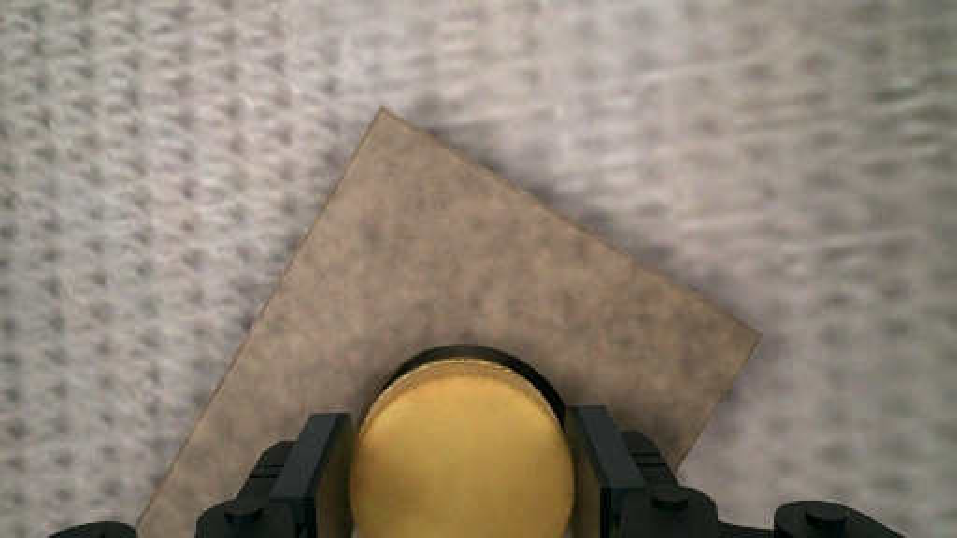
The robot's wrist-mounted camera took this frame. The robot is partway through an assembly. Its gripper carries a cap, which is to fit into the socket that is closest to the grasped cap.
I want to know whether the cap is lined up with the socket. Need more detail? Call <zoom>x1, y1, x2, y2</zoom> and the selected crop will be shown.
<zoom>290, 158, 670, 538</zoom>
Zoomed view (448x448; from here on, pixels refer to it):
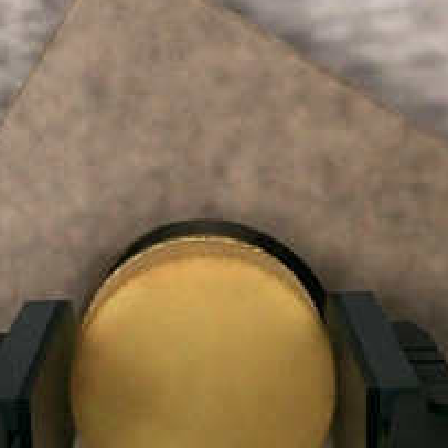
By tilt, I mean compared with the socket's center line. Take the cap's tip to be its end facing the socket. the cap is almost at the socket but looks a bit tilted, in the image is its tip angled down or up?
its tip is angled up.
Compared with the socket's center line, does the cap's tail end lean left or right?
right
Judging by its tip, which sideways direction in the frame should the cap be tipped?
Right
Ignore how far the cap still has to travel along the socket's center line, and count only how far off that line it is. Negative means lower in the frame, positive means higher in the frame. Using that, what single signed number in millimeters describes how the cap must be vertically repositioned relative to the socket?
-0.8 mm
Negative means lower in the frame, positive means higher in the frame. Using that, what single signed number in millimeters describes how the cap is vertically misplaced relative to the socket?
+0.8 mm
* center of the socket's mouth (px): (205, 356)
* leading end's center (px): (202, 357)
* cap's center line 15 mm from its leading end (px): (203, 383)
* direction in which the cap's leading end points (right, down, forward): [-0.04, -0.03, 1.00]
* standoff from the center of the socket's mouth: 4.3 mm
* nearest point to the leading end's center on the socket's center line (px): (201, 362)
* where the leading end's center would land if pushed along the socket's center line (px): (206, 351)
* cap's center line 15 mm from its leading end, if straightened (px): (185, 379)
